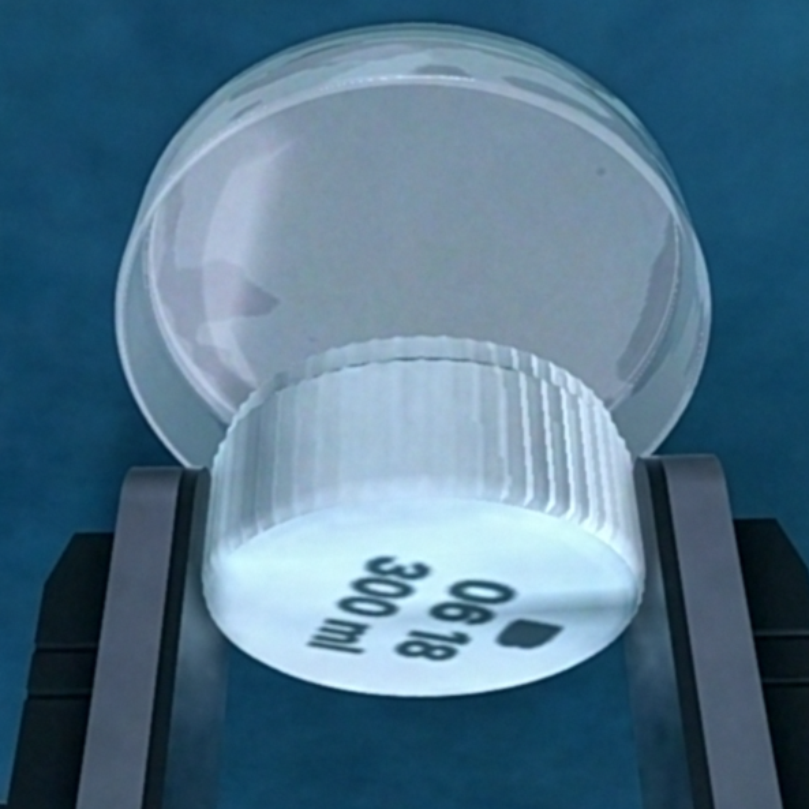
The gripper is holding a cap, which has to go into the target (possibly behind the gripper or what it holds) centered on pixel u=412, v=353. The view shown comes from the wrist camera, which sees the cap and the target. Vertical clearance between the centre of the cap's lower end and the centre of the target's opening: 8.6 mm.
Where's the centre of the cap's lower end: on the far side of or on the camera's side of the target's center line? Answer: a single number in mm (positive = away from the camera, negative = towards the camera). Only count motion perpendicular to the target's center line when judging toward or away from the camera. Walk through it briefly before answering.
Leading end at (421, 459), target at (412, 353)
Gap along the axis ≈ 8.6 mm
Pushed straight in, it lands at (420, 403)
Its miss has a component of 49.8 px away from the camera
Scale that way ≈ 7.43 px/mm
Offset = 49.8 / 7.43 = 6.7 mm
So: 6.7
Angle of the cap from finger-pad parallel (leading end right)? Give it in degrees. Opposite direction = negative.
0
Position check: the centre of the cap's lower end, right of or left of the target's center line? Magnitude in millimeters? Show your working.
Leading end at (421, 459), target at (412, 353)
Gap along the axis ≈ 8.6 mm
Pushed straight in, it lands at (420, 403)
Its miss has a component of 7.2 px right
Scale that way ≈ 9.61 px/mm
Offset = 7.2 / 9.61 = 0.7 mm
So: 0.7 mm right
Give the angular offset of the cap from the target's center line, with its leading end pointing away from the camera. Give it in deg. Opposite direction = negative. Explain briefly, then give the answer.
If it were straight, the cap would be seen about 43° from end-on
It's seen about 56° from end-on
Its tail end leans 56 - 43 = 13° away from the camera, so its leading end points towards the camera
So: -13
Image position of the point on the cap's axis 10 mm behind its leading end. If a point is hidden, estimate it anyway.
(422, 546)
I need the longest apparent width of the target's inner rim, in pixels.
577
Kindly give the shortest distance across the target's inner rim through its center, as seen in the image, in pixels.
458
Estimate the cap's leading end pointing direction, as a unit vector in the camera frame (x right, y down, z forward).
[0.00, -0.81, 0.58]
